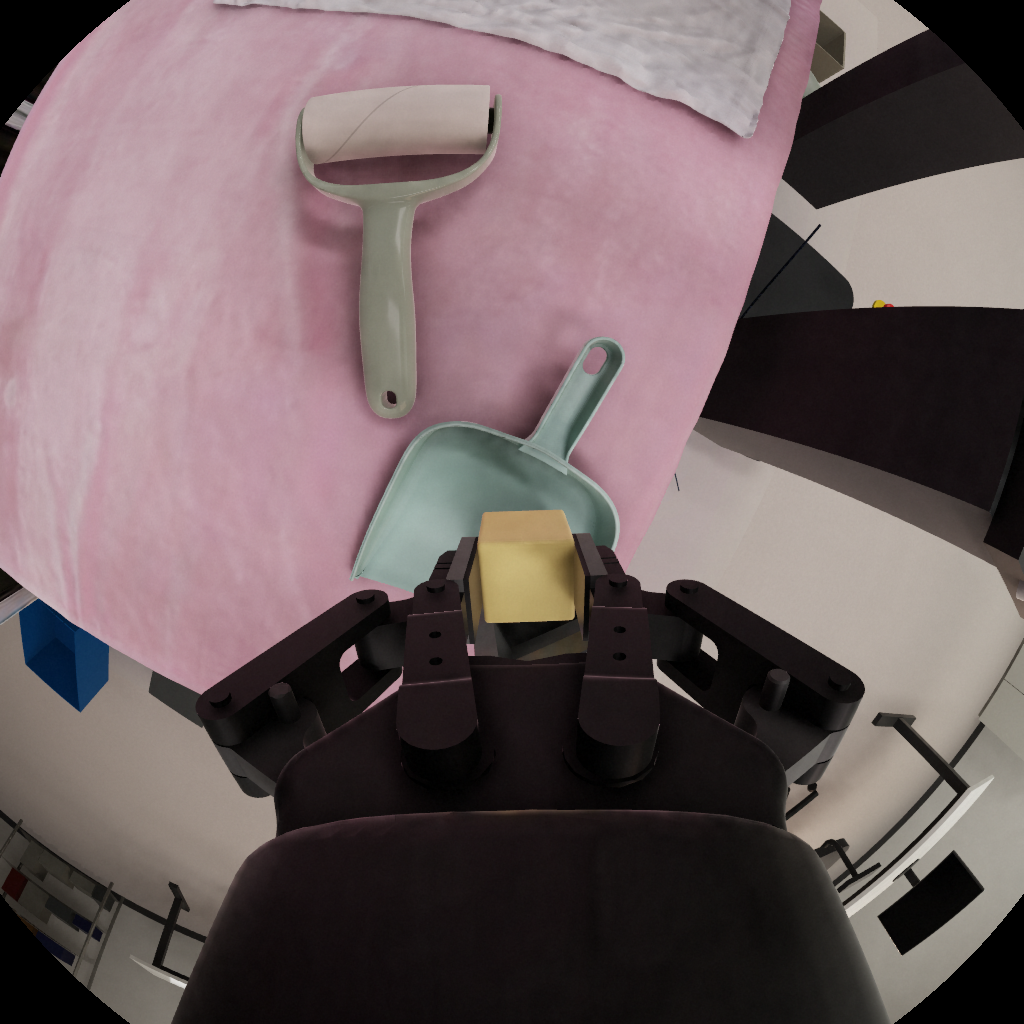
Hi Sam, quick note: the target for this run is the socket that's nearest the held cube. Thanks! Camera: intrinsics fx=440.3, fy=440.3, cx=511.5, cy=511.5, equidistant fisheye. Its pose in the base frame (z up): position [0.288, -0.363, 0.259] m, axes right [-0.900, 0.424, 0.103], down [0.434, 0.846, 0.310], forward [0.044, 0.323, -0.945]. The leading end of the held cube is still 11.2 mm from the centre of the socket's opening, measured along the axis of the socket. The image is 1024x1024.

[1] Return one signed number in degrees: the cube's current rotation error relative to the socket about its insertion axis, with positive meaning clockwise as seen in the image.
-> 6.6
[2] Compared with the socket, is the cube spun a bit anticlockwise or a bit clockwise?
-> clockwise
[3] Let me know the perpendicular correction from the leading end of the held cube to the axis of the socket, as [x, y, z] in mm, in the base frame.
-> [2.2, 0.0, -0.9]
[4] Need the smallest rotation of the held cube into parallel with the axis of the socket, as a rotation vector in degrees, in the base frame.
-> [0, 0, 23]
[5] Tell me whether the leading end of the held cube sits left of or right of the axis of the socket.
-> right
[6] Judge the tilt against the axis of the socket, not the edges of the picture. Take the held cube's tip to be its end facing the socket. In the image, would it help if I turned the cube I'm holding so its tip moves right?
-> Yes
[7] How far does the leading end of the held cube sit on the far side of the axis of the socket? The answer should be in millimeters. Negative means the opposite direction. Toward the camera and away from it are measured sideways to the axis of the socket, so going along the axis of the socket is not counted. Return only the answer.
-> -1
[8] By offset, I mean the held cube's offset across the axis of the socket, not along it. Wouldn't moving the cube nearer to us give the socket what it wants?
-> No
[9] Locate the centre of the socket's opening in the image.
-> x=534, y=623
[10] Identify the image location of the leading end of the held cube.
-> x=528, y=600
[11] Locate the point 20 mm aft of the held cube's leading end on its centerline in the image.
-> x=526, y=553
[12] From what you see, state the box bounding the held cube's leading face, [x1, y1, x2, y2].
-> [484, 578, 575, 625]
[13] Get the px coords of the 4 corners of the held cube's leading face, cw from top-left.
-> x=489, y=582, x=565, y=578, x=575, y=621, x=484, y=625
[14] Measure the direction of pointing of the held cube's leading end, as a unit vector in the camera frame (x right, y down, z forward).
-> [0.05, 0.95, 0.32]
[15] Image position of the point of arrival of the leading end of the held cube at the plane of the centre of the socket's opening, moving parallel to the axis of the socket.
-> x=539, y=621
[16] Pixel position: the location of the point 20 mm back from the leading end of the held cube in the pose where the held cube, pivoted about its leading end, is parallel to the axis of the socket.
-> x=506, y=559
